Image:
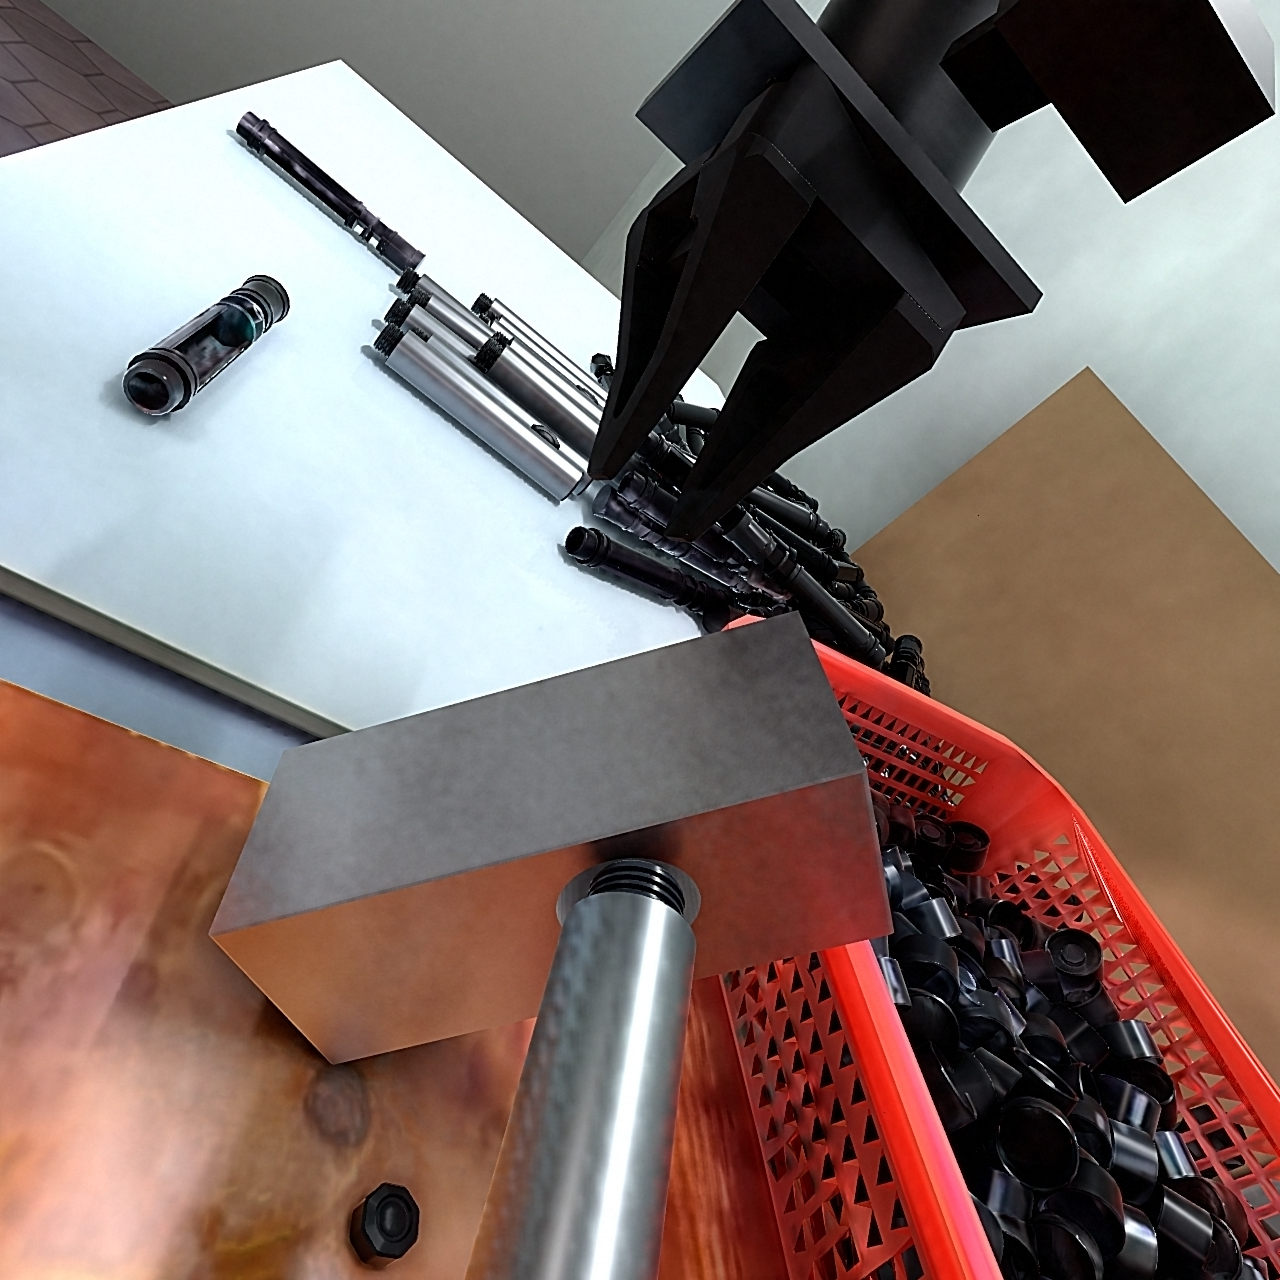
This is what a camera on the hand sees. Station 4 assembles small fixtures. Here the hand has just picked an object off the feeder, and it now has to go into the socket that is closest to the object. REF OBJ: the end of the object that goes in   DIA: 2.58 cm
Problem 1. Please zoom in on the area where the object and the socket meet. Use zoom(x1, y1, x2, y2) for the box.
zoom(200, 540, 940, 1280)
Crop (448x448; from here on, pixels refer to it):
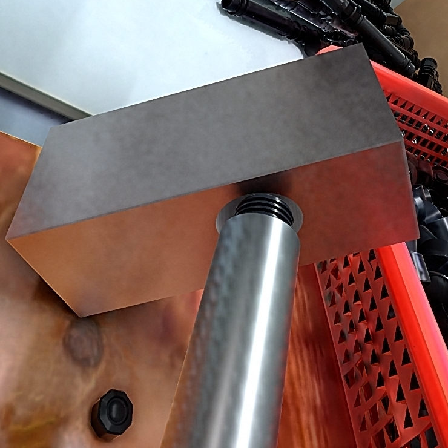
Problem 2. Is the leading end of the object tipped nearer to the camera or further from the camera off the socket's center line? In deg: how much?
further, 1°
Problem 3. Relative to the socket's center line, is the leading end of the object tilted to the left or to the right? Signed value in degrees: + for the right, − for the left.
+13
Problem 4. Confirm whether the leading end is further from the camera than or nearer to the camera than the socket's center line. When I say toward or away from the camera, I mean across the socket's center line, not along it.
nearer
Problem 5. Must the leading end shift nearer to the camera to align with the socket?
no
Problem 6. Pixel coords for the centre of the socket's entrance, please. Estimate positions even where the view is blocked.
[259, 222]
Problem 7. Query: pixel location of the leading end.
[265, 211]
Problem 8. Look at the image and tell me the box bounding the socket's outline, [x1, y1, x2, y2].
[215, 192, 303, 249]
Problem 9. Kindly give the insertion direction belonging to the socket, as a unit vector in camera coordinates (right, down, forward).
[-0.07, -0.56, 0.82]
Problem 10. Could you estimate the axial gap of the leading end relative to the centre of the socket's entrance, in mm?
4.7 mm
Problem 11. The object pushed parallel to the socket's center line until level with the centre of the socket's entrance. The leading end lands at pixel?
[264, 200]
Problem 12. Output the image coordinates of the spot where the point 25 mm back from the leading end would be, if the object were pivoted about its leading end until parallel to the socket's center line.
[271, 280]
